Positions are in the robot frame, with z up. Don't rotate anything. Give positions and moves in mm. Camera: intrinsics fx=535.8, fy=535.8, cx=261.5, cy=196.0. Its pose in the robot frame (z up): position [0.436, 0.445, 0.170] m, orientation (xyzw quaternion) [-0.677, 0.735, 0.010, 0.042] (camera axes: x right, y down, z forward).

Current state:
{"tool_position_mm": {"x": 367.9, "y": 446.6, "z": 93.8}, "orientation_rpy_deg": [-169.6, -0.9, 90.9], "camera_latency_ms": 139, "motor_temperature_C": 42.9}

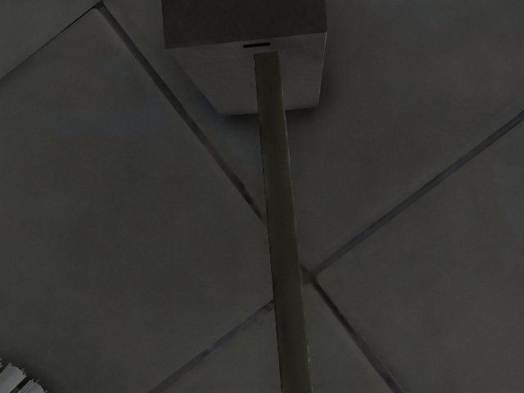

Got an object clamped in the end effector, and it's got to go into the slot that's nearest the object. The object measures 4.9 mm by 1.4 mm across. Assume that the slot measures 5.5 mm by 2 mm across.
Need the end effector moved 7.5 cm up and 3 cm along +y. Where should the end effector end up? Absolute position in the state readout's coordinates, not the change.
{"x": 367.9, "y": 476.6, "z": 168.8}
